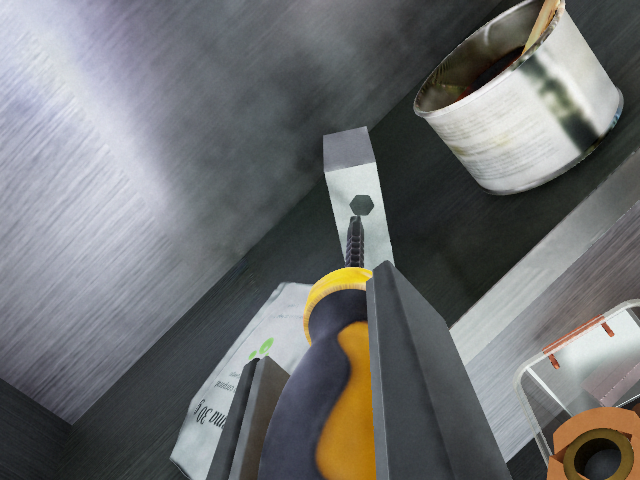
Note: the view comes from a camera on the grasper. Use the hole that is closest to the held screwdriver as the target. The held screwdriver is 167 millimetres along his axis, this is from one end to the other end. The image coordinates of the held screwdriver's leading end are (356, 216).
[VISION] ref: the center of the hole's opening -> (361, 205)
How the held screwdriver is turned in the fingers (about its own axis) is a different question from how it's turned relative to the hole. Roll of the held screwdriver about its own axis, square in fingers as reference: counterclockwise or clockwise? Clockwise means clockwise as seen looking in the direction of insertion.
Clockwise
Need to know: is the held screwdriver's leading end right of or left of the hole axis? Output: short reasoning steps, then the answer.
Leading end at (356, 216), hole at (361, 205)
Gap along the axis ≈ 4.7 mm
Pushed straight in, it lands at (355, 211)
Its miss has a component of 7.1 px left
Scale that way ≈ 2.54 px/mm
Offset = 7.1 / 2.54 = 2.8 mm
Answer: Left
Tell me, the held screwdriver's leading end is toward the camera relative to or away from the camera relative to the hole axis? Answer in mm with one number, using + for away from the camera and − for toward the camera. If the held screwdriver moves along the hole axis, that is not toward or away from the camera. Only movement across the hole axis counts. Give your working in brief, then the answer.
Leading end at (356, 216), hole at (361, 205)
Gap along the axis ≈ 4.7 mm
Pushed straight in, it lands at (355, 211)
Its miss has a component of 5.4 px away from the camera
Scale that way ≈ 2.31 px/mm
Offset = 5.4 / 2.31 = 2.3 mm
Answer: +2.3
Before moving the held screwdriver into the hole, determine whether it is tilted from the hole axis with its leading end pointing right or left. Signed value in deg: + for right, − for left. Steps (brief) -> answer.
Leading end at (356, 216)
50 mm back along its center line: (354, 274)
If it were straight, that would be at (365, 285)
The difference has a component of 9.5 px left
At about 3.26 px/mm, that's 9.5 / 3.26 = 2.9 mm
Its tail end leans asin(2.9 / 50) = 3° that way, so its leading end points right
Answer: +3
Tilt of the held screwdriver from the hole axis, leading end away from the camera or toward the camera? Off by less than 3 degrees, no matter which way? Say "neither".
Away
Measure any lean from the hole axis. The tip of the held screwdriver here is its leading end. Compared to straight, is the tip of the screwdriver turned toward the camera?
No
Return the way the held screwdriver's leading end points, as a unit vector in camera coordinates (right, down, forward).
[0.07, -0.39, 0.92]
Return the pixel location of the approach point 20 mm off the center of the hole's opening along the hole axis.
(365, 227)
